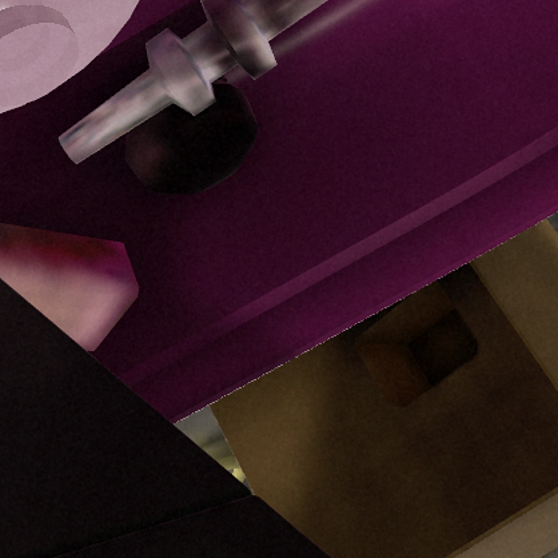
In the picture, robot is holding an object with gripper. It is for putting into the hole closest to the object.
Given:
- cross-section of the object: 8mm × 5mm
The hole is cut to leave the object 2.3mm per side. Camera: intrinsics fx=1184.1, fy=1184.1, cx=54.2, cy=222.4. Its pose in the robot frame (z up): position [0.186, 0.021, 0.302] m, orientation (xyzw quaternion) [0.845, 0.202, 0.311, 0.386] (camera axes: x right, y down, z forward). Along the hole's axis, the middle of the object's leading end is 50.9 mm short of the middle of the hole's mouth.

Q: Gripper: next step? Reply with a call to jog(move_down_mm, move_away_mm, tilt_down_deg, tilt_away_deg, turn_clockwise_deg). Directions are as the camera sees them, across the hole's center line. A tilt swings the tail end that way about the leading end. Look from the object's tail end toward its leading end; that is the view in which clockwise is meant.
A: jog(2.2, 2.4, 3, -14, 1)
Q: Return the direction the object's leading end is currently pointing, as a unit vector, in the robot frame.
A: [0.97, 0.16, 0.18]
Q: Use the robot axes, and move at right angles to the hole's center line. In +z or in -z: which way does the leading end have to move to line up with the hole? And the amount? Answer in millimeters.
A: 0.3 mm +z
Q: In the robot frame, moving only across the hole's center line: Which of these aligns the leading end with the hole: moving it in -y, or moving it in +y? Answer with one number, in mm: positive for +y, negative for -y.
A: -3.3
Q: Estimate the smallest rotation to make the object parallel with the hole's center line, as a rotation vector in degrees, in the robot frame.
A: [0, 11, -9]
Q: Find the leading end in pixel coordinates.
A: x=106, y=299
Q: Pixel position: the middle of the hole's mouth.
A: x=414, y=345
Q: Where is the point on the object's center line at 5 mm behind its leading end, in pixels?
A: x=51, y=292
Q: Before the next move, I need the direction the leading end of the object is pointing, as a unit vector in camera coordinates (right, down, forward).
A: [0.86, 0.14, 0.49]
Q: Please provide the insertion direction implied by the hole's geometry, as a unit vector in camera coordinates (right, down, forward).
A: [0.73, 0.10, 0.68]
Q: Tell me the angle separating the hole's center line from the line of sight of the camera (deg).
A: 30
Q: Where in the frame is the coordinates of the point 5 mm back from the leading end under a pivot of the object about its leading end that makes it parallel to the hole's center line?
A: x=61, y=295
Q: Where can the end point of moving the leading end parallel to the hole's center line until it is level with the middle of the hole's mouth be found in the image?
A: x=435, y=326
